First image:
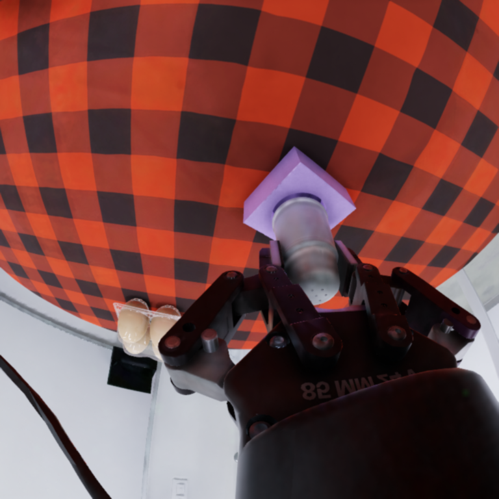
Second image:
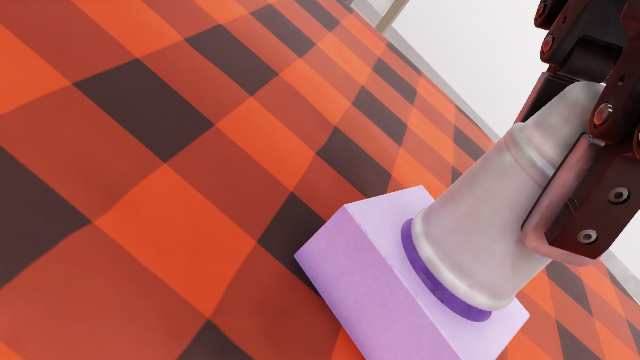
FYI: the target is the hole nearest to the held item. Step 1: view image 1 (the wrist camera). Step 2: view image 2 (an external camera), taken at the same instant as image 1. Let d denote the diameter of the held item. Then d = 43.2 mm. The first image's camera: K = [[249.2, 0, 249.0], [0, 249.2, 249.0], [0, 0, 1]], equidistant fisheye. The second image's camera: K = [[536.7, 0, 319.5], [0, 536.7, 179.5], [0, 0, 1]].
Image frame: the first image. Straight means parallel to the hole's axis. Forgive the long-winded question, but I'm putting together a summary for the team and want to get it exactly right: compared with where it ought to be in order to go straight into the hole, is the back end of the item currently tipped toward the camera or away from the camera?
Toward
